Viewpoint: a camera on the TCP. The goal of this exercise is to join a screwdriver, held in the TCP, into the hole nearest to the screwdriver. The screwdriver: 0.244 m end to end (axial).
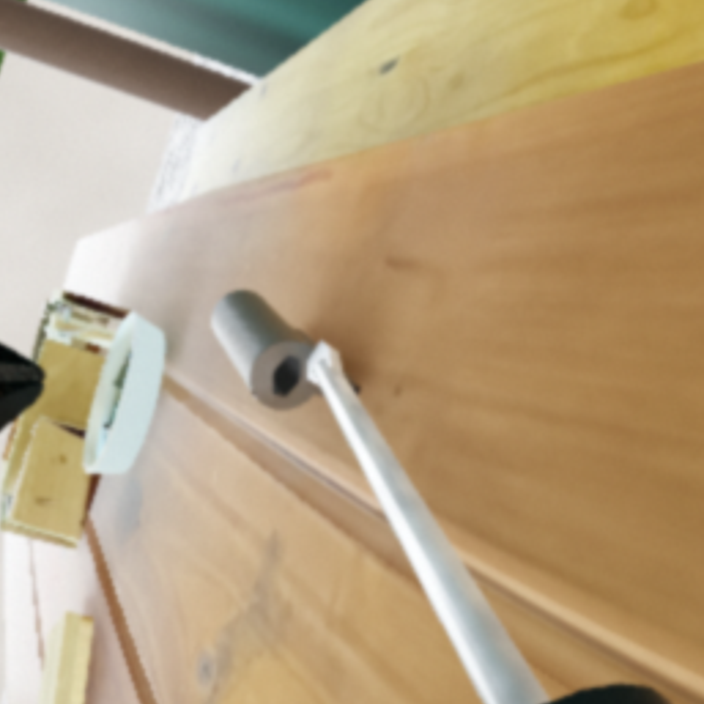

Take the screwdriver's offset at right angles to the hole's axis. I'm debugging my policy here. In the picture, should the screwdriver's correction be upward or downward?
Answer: Downward

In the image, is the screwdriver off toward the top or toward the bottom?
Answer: Top

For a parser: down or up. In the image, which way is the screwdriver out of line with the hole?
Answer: up

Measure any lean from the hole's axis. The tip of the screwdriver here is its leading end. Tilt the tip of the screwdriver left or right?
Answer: Left

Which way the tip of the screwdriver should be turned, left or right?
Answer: It should be turned to the left.

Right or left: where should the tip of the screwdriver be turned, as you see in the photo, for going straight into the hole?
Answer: left

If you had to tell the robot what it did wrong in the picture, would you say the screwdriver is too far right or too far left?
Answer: I'd say it's too far right.

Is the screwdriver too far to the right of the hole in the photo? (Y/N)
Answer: Y

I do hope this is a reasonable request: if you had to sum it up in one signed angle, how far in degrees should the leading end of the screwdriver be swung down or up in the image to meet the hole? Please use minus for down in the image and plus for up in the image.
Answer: +3°

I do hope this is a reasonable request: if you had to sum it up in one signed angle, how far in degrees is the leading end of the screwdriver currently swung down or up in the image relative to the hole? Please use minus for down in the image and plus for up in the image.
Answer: -3°
